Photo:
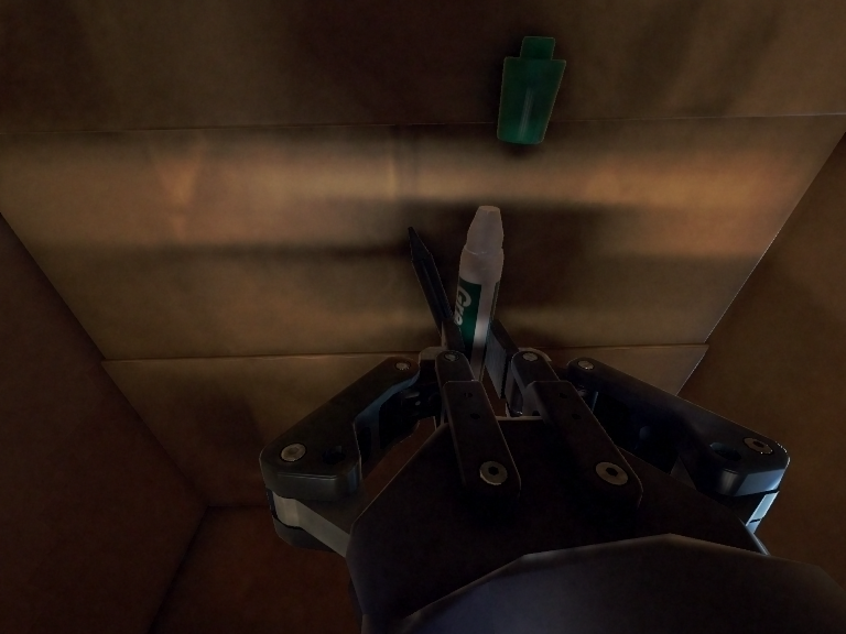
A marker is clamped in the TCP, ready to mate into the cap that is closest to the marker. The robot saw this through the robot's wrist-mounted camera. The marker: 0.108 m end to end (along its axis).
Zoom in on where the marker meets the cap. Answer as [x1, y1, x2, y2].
[390, 70, 620, 300]
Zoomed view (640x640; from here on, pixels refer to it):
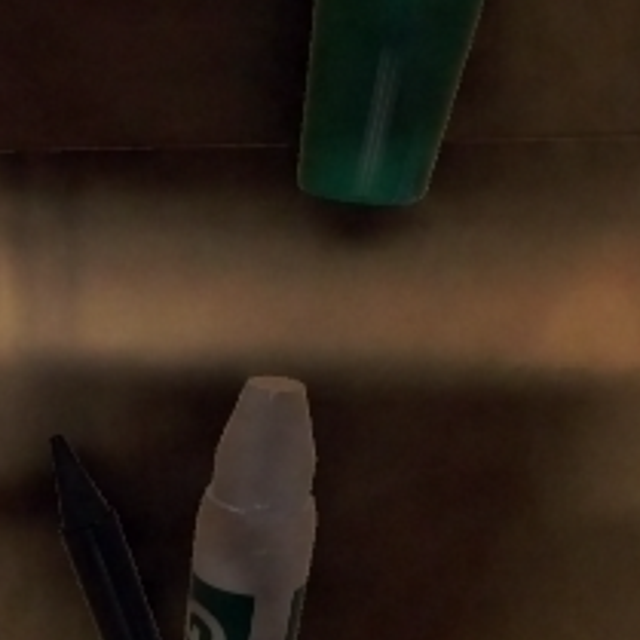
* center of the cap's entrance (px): [360, 190]
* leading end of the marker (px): [276, 383]
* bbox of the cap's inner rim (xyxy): [302, 178, 417, 203]
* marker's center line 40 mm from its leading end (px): [240, 633]
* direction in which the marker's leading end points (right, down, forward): [0.04, -0.84, -0.53]
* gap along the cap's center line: 24 mm
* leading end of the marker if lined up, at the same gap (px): [323, 372]
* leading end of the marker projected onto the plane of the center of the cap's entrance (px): [307, 195]
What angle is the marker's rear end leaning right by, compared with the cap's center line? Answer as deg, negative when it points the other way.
2
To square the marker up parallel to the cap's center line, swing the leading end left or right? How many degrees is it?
right, 2°
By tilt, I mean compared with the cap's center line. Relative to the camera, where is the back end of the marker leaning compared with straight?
Toward the camera
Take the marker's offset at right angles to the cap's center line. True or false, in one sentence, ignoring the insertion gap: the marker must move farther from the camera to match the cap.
True, it must move farther from the camera.
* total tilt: 6°
